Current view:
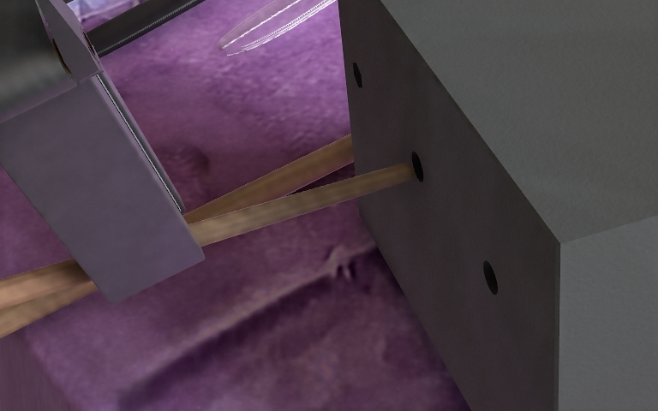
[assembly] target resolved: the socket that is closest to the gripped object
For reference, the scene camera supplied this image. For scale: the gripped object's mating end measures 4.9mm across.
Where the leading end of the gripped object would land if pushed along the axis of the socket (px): (421, 167)
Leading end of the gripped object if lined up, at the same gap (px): (409, 168)

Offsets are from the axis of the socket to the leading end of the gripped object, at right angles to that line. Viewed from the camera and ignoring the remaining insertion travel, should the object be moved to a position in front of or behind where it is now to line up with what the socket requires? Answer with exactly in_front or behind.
behind

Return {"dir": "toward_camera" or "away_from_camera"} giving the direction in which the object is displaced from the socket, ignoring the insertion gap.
{"dir": "toward_camera"}
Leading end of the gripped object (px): (413, 169)
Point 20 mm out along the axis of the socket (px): (332, 190)

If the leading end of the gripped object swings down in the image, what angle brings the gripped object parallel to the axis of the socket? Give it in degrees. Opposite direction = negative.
1

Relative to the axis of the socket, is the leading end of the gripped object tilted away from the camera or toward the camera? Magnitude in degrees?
Away, 1 degree

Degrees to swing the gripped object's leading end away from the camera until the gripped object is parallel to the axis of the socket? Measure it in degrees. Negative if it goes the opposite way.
-1
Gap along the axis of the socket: 1.9 mm

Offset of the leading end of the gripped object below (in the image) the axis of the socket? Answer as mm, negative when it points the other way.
0.4
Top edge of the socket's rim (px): (413, 150)
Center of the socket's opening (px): (417, 166)
